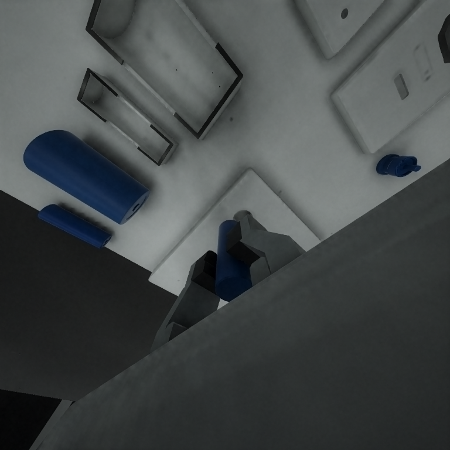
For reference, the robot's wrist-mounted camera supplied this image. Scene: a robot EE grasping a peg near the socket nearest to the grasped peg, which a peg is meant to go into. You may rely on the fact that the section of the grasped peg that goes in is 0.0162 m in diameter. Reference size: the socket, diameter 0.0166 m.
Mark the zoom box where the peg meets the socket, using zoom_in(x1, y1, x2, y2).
zoom_in(180, 170, 300, 290)
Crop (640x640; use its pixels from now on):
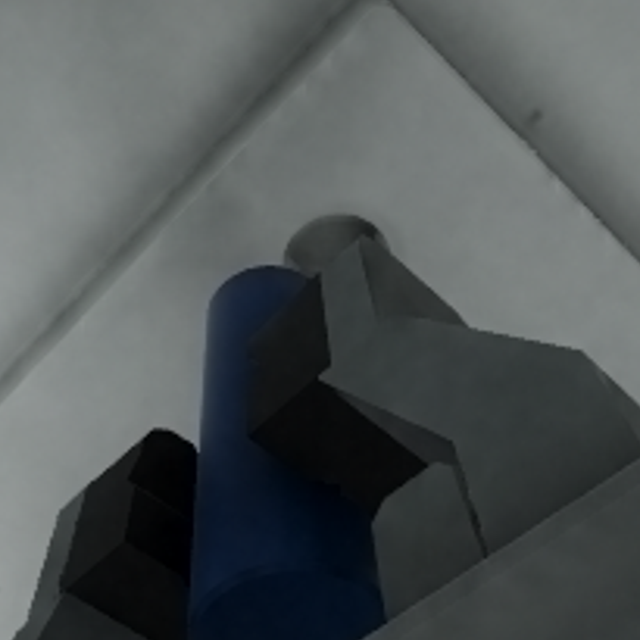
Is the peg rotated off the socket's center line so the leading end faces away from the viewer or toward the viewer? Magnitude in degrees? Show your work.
Leading end at x=268, y=319
30 mm back along its center line: x=279, y=472
If it were straight, that would be at x=279, y=474
The difference has a component of 2.0 px toward the viewer
At about 7.9 px/mm, that's 2.0 / 7.9 = 0.3 mm
Its tail end leans asin(0.3 / 30) = 1° that way, so its leading end points away from the viewer
Answer: away, 1°
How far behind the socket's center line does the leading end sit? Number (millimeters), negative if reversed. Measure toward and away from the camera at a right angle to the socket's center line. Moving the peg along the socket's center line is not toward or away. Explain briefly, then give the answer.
Leading end at x=268, y=319, socket at x=337, y=264
Gap along the axis ≈ 20.9 mm
Pushed straight in, it lands at x=263, y=250
Its miss has a component of 25.8 px toward the viewer
Scale that way ≈ 5.79 px/mm
Offset = 25.8 / 5.79 = 4.5 mm
Answer: -4.5
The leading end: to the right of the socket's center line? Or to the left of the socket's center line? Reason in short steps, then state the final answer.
Leading end at x=268, y=319, socket at x=337, y=264
Gap along the axis ≈ 20.9 mm
Pushed straight in, it lands at x=263, y=250
Its miss has a component of 70.7 px to the left
Scale that way ≈ 6.48 px/mm
Offset = 70.7 / 6.48 = 10.9 mm
Answer: left
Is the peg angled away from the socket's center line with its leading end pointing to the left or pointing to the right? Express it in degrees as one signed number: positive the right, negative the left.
0
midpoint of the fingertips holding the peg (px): x=259, y=407
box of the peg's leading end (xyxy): [206, 264, 329, 370]
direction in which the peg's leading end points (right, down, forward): [-0.01, -0.47, 0.88]
